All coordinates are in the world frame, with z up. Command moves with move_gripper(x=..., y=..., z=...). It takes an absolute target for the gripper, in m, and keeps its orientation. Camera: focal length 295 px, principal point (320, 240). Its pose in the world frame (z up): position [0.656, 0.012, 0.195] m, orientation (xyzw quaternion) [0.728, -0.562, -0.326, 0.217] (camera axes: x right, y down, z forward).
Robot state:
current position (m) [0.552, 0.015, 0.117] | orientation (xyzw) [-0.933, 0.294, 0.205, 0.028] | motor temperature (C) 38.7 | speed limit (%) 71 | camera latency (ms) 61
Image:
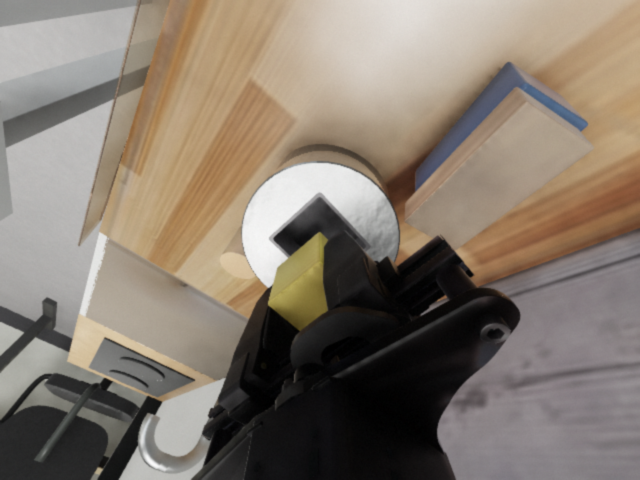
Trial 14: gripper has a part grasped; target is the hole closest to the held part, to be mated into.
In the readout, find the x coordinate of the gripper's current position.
0.552 m

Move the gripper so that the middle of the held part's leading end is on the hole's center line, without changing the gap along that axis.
move_gripper(x=0.564, y=0.018, z=0.112)
